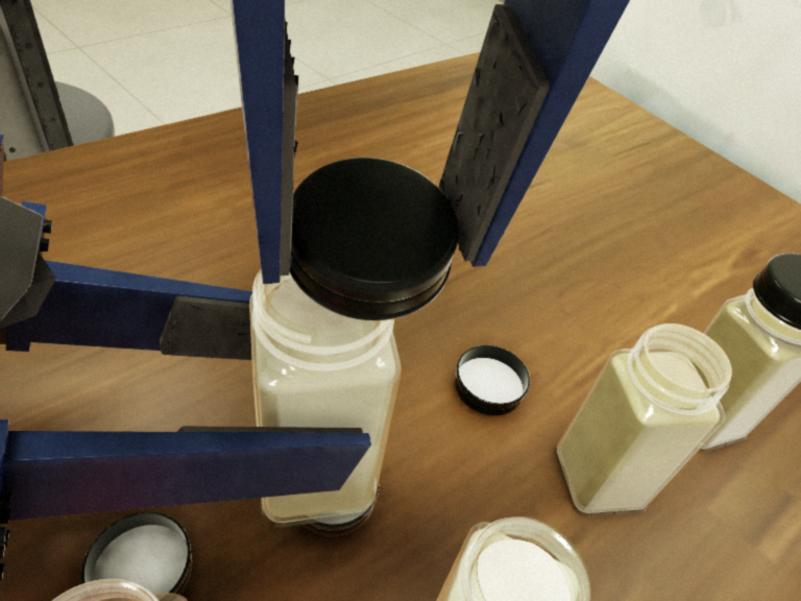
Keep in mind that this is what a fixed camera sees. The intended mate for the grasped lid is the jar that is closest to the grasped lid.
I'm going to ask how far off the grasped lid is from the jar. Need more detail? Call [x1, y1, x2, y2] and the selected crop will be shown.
[210, 140, 540, 470]
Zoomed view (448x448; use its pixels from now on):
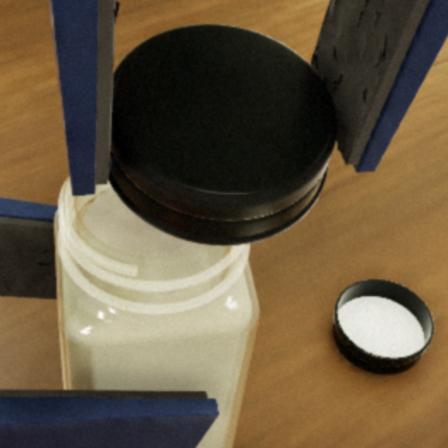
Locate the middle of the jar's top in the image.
(157, 192)
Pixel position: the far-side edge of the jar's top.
(163, 132)
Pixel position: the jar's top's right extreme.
(250, 200)
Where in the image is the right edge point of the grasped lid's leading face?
(326, 162)
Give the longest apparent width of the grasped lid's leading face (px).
228
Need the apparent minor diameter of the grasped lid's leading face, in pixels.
178
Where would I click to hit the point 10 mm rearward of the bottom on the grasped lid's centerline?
(222, 114)
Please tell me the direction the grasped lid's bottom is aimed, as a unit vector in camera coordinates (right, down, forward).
[-0.16, 0.55, 0.82]
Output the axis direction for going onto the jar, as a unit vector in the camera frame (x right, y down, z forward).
[-0.12, 0.69, 0.71]
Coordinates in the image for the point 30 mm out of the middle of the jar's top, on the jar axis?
(163, 64)
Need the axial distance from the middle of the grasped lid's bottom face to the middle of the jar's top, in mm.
13
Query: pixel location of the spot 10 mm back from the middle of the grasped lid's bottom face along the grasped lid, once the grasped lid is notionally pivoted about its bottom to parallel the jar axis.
(220, 107)
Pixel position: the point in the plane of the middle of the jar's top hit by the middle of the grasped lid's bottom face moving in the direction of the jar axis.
(210, 199)
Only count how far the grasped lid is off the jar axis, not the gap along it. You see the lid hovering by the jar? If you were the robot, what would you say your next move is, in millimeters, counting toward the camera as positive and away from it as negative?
-1 mm
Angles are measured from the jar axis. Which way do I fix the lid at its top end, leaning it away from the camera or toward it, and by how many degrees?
Away from the camera, 10°
